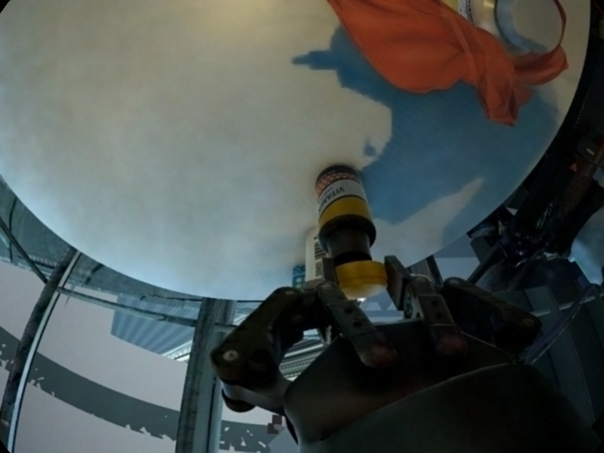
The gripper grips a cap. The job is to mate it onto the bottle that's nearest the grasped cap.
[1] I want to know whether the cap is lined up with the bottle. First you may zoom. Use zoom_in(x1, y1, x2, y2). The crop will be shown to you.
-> zoom_in(320, 210, 420, 310)
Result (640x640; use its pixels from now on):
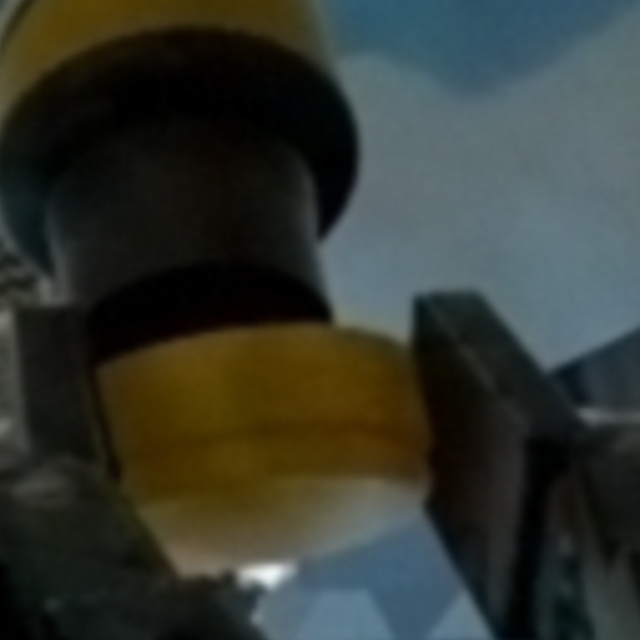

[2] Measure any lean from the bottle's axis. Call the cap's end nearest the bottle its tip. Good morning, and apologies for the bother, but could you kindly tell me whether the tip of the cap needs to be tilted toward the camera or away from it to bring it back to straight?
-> Away

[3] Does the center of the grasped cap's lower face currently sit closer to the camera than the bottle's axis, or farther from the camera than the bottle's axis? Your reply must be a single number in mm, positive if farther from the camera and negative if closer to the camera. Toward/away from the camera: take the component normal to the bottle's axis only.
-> -5
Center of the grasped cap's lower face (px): x=236, y=395
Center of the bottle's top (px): x=201, y=351
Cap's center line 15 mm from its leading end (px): x=253, y=528
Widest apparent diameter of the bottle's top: 273 px
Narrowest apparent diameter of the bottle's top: 160 px
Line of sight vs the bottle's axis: 54°
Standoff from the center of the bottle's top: 11 mm
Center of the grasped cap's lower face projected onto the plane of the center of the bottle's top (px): x=225, y=319
